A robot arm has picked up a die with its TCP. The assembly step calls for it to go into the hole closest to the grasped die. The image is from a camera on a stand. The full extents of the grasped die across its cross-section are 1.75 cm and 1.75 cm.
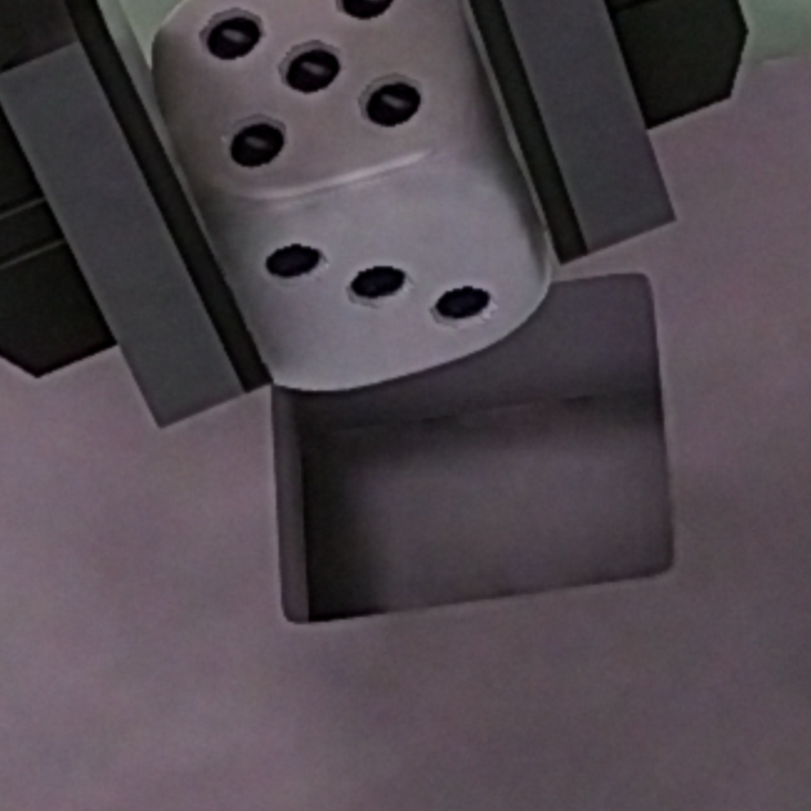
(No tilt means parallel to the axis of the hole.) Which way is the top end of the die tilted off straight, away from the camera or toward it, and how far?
Toward the camera, 2 degrees
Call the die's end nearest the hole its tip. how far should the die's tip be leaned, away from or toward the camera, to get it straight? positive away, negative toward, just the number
-2°
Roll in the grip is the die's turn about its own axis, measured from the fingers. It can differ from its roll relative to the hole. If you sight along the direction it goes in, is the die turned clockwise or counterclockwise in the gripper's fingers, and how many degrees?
Clockwise, 7 degrees
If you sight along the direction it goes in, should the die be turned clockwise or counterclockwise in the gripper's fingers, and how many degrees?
Counterclockwise, 7 degrees
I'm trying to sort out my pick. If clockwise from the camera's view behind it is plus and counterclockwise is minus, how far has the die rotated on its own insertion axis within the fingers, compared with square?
7°
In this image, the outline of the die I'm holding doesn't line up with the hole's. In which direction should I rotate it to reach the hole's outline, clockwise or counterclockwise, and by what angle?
Clockwise, 7°.
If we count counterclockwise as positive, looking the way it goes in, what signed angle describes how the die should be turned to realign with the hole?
-7°
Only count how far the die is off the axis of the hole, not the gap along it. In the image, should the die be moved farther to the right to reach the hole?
Yes
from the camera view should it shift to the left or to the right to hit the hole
to the right
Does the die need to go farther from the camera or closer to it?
Farther from the camera, by 4.1 mm.
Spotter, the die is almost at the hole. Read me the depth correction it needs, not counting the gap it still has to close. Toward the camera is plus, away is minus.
-4.1 mm
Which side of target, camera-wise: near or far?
Near.
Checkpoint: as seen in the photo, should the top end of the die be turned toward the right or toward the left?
right
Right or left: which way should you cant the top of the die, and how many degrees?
Right, 5 degrees
